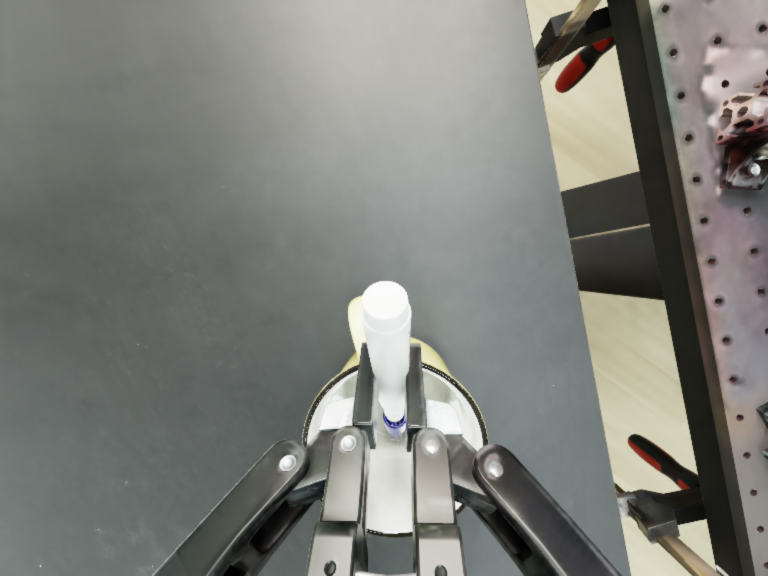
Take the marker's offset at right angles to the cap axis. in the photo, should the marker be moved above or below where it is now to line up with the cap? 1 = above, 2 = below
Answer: 1
